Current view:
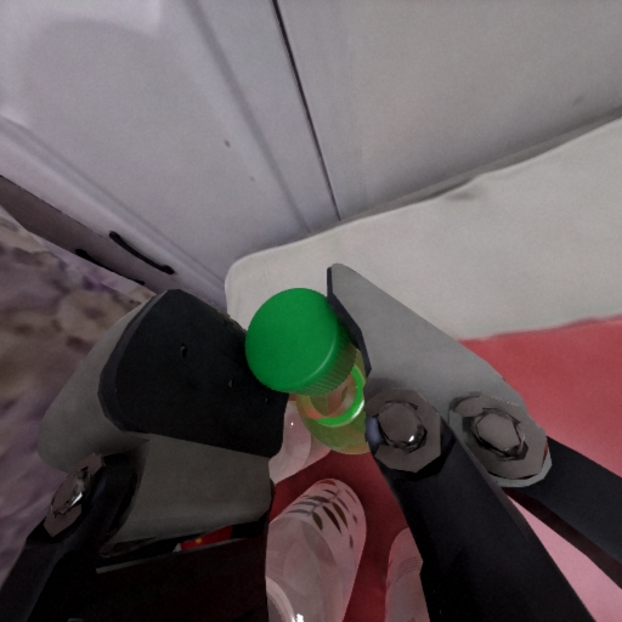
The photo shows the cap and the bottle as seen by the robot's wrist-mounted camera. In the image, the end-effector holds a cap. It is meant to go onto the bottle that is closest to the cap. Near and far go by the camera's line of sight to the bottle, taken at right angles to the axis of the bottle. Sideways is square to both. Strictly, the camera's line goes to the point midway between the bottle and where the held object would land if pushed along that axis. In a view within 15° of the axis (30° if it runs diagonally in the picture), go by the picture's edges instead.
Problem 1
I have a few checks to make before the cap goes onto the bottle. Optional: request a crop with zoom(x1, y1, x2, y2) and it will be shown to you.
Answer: zoom(200, 250, 420, 470)
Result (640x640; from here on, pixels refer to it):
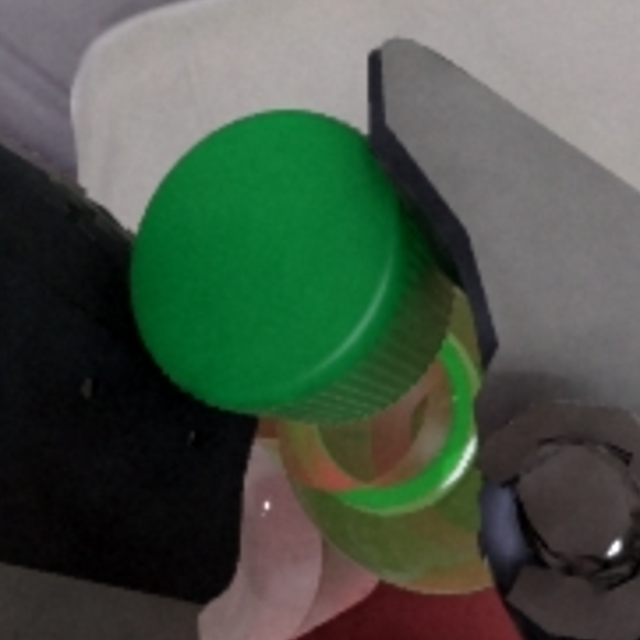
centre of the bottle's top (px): [372, 400]
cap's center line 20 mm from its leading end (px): [255, 243]
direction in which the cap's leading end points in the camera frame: [0.38, 0.37, 0.85]
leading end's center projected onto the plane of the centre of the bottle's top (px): [389, 336]
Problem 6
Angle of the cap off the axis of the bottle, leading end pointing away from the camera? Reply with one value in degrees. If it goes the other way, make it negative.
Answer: -2
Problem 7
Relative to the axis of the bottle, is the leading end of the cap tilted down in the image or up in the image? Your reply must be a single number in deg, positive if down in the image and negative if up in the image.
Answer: -2
